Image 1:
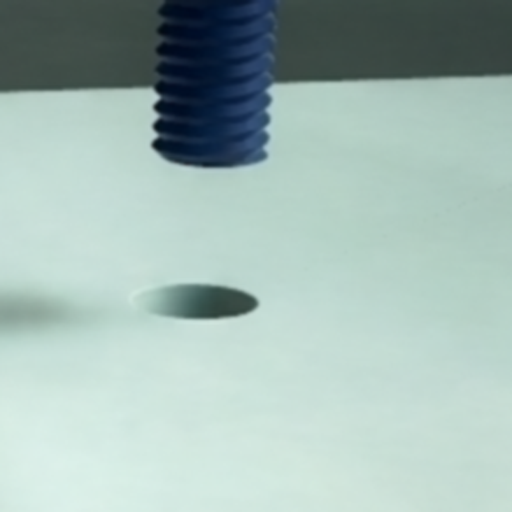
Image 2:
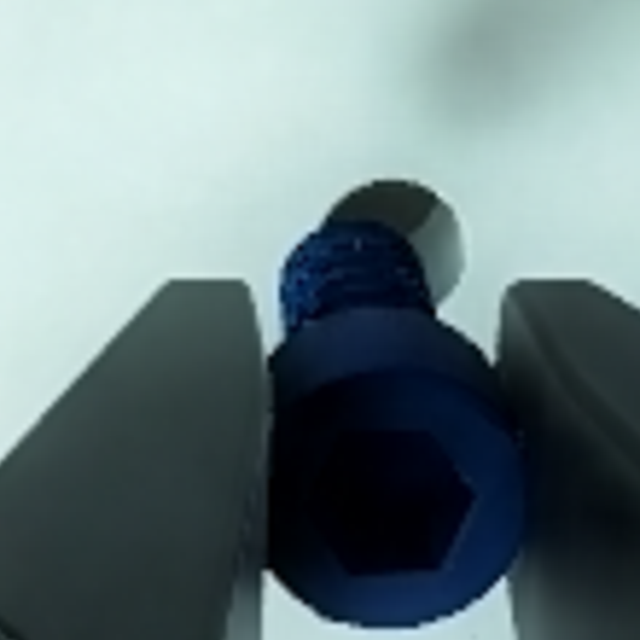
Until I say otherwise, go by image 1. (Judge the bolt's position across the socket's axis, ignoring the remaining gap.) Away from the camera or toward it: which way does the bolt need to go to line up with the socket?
away
